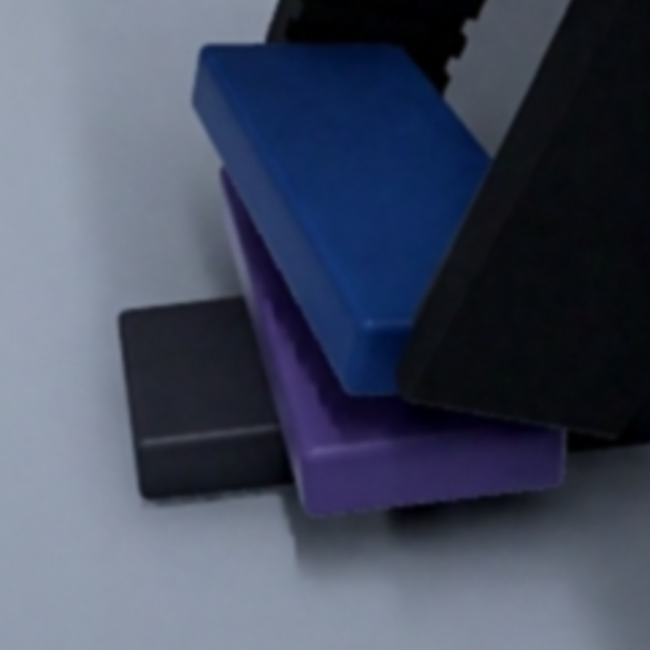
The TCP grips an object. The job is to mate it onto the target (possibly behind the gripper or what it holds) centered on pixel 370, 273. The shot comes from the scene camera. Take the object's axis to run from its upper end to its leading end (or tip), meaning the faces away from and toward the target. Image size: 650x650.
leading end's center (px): (368, 231)
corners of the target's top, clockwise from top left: (215, 159), (425, 130), (574, 422), (300, 457)
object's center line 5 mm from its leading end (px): (381, 180)
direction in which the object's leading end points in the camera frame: [-0.08, 0.84, 0.54]
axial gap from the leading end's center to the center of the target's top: 0.42 cm
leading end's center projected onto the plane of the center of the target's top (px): (369, 273)
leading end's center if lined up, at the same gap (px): (369, 231)
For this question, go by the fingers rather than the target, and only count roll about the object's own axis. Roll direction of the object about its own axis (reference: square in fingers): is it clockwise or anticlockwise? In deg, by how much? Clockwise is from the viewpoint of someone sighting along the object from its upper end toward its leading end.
anticlockwise, 7°
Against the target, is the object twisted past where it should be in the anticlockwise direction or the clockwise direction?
anticlockwise
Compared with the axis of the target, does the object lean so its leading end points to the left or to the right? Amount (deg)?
left, 13°
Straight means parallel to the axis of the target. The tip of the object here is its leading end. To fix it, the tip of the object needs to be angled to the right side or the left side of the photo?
It needs to be angled to the right side.
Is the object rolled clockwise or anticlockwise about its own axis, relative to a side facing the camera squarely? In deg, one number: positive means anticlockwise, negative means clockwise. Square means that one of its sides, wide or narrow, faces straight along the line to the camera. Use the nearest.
27
